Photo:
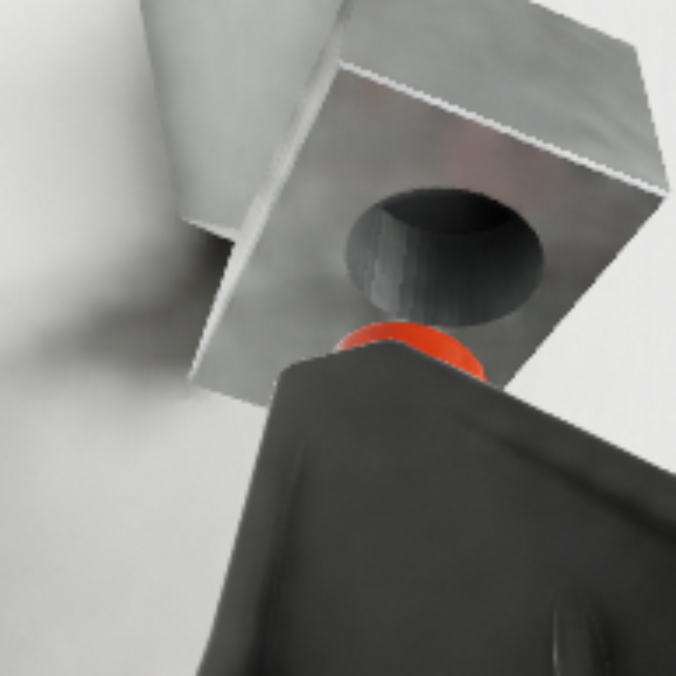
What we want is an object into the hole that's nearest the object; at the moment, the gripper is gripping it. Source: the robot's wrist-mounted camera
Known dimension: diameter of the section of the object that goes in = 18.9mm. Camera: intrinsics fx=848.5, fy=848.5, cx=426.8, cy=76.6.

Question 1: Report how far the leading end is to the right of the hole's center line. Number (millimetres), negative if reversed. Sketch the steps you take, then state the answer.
Leading end at [408, 376], hole at [443, 262]
Gap along the axis ≈ 17.8 mm
Pushed straight in, it lands at [421, 253]
Its miss has a component of 23.2 px to the left
Scale that way ≈ 8.04 px/mm
Offset = 23.2 / 8.04 = 2.9 mm
Final answer: -2.9
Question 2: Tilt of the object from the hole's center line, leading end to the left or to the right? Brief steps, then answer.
Leading end at [408, 376]
10 mm back along its center line: [389, 459]
If it were straight, that would be at [399, 464]
The difference has a component of 10.5 px to the left
At about 10.3 px/mm, that's 10.5 / 10.3 = 1.0 mm
Its rear end leans asin(1.0 / 10) = 6° that way, so its leading end points to the right
Final answer: right
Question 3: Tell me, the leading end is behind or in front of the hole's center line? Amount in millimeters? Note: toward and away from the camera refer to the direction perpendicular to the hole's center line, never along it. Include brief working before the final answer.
Leading end at [408, 376], hole at [443, 262]
Gap along the axis ≈ 17.8 mm
Pushed straight in, it lands at [421, 253]
Its miss has a component of 6.9 px toward the viewer
Scale that way ≈ 5.61 px/mm
Offset = 6.9 / 5.61 = 1.2 mm
Final answer: in front, 1.2 mm
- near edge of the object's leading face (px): [413, 320]
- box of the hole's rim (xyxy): [344, 187, 544, 327]
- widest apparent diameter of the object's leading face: 159 px
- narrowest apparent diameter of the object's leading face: 105 px
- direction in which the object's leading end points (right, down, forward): [0.17, -0.51, 0.84]
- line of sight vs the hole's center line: 47°
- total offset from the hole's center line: 3.1 mm
